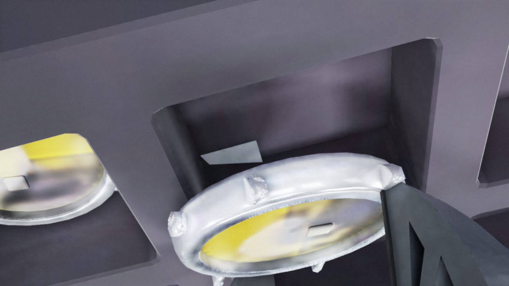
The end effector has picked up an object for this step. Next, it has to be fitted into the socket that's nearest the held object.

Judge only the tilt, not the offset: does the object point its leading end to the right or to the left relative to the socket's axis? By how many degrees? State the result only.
left, 1 degree

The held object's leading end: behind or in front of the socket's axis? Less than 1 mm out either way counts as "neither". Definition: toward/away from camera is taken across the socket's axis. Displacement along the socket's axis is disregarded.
behind

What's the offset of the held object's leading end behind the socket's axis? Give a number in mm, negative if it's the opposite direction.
5

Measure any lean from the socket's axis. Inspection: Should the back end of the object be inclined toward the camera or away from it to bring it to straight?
The back end should be inclined 11° toward the camera.

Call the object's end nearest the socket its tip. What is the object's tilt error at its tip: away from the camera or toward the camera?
The tip is off by 11° toward the camera.

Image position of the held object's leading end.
(286, 205)

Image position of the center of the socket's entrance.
(305, 161)

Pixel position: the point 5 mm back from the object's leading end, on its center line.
(291, 224)

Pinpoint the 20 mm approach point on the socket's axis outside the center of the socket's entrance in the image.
(325, 232)

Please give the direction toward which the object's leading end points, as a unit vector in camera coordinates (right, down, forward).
[-0.20, -0.86, 0.47]

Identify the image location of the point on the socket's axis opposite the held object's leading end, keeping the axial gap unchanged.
(313, 188)

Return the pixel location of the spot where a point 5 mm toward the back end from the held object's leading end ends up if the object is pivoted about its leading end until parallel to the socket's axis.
(290, 223)

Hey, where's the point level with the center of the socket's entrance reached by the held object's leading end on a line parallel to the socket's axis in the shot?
(280, 178)
